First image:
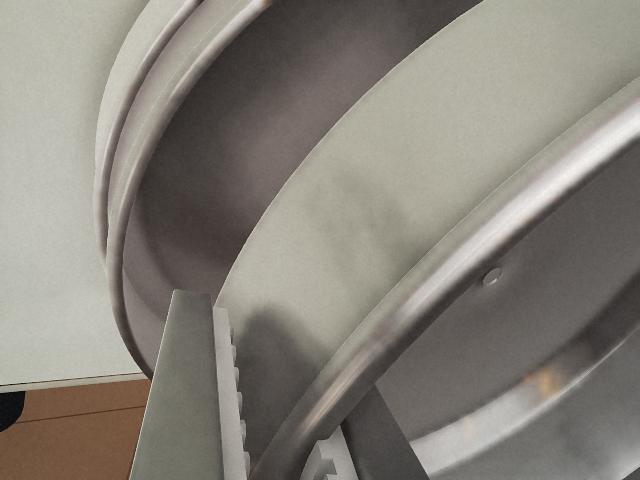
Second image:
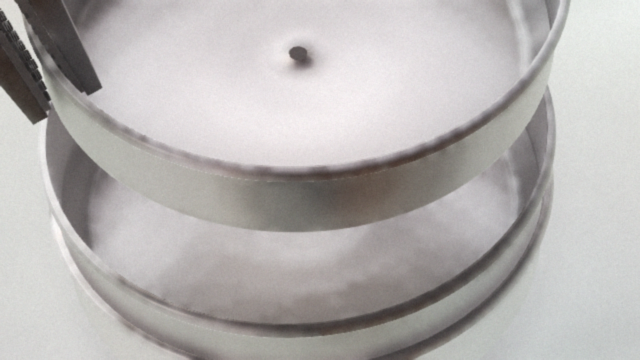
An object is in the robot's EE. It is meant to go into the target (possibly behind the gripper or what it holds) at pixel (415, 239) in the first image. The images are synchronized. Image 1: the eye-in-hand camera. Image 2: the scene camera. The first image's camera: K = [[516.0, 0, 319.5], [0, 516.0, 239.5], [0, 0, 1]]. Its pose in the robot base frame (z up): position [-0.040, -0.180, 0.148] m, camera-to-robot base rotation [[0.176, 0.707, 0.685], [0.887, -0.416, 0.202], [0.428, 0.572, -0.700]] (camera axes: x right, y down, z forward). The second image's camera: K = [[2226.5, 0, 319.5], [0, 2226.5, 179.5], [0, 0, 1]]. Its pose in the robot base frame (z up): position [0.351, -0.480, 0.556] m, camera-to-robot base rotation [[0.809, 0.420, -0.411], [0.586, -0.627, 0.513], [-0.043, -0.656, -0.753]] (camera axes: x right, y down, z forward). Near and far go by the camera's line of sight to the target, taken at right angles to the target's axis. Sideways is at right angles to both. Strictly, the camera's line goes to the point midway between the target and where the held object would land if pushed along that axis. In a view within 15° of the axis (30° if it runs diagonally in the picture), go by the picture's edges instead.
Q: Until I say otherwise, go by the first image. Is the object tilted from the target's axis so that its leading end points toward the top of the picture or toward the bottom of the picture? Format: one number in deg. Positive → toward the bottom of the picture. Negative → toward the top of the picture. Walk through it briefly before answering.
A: Leading end at (487, 272)
30 mm back along its center line: (583, 367)
If it were straight, that would be at (585, 363)
The difference has a component of 3.3 px toward the bottom of the picture
At about 5.04 px/mm, that's 3.3 / 5.04 = 0.7 mm
Its rear end leans asin(0.7 / 30) = 1° that way, so its leading end points toward the top of the picture
Answer: -1
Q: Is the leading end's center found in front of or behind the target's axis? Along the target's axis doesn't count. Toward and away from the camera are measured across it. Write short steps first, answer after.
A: The first image: leading end at (487, 272), target at (415, 239)
The second image: leading end at (297, 57), target at (296, 124)
Let g be the gap along the axis, d the offset away from the first image's camera, and s the offset downward in the first image
s ≈ -7.1 mm
In the first image it looks 17.6 mm out along the axis: 0.79 g + 0.61 d + 0.02 s = 17.6
In the second image it looks 2.1 mm across the axis (right is positive): 0.98 d - 0.19 s = 2.1
Solving: g = 21.9 mm, d = 0.8 mm
Answer: behind
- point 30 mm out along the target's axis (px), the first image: (487, 313)
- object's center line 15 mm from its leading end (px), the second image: (297, 22)
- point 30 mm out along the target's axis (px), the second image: (290, 54)
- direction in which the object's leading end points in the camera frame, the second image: [0.01, 0.64, 0.77]
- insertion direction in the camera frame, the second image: [0.04, 0.66, 0.75]
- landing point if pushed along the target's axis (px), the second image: (301, 107)
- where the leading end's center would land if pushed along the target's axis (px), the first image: (435, 222)
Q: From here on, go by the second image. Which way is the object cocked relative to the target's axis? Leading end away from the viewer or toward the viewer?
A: away
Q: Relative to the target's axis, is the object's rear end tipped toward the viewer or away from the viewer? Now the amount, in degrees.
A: 2° toward
